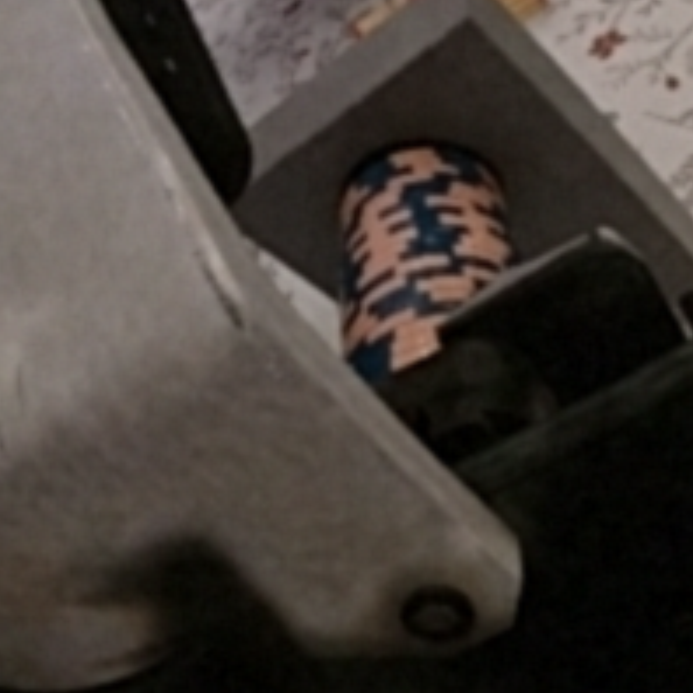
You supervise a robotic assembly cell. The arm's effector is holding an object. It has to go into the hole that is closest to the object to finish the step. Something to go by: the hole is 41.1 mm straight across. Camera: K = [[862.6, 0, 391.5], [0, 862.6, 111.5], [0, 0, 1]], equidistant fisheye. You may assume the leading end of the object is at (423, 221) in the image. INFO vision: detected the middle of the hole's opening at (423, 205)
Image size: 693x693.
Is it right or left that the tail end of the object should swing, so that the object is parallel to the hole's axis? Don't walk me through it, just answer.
Left

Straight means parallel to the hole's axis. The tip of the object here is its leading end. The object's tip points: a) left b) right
a

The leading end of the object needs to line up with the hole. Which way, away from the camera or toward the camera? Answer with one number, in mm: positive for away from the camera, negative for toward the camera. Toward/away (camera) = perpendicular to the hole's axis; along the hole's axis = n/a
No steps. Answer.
0

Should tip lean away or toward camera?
toward
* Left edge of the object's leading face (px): (339, 227)
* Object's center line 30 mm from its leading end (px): (435, 300)
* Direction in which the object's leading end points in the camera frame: [-0.06, -0.44, 0.90]
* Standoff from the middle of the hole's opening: 6 mm
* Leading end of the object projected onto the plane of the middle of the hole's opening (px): (422, 205)
